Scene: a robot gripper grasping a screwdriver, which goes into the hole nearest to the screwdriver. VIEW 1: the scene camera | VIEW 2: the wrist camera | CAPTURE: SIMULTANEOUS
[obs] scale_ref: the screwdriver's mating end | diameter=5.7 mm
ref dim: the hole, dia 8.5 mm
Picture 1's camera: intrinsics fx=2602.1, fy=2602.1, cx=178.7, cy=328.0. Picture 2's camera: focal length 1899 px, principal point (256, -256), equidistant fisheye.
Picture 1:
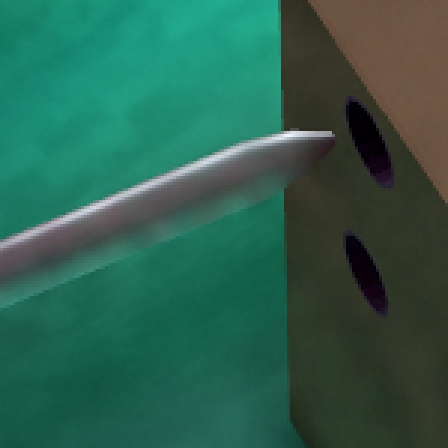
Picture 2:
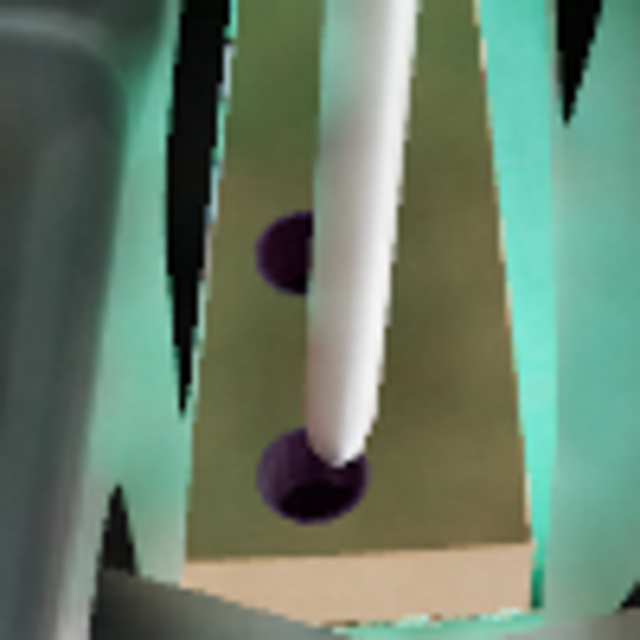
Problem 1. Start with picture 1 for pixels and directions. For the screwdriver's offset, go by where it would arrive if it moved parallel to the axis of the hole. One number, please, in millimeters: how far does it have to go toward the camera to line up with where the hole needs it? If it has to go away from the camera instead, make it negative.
+1.0 mm

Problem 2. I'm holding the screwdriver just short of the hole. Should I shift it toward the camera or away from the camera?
I should shift it toward the camera.

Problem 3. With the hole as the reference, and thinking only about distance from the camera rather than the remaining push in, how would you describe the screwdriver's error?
Further from the camera than the target

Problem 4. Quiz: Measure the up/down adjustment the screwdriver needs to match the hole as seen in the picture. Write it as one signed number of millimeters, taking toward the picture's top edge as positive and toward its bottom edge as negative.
-1.7 mm

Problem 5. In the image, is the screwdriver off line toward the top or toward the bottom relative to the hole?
Toward the top

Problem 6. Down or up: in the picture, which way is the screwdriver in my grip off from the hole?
up

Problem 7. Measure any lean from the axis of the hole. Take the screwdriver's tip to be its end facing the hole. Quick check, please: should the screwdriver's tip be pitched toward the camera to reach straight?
No

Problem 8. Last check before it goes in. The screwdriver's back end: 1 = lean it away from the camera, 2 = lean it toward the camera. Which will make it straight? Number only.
2

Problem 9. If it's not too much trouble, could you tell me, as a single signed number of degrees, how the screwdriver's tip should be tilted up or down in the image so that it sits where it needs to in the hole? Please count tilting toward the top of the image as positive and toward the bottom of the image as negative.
+2°

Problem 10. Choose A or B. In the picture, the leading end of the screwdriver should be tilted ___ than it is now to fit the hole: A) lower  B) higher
B

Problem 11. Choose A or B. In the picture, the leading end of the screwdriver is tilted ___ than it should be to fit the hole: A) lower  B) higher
A
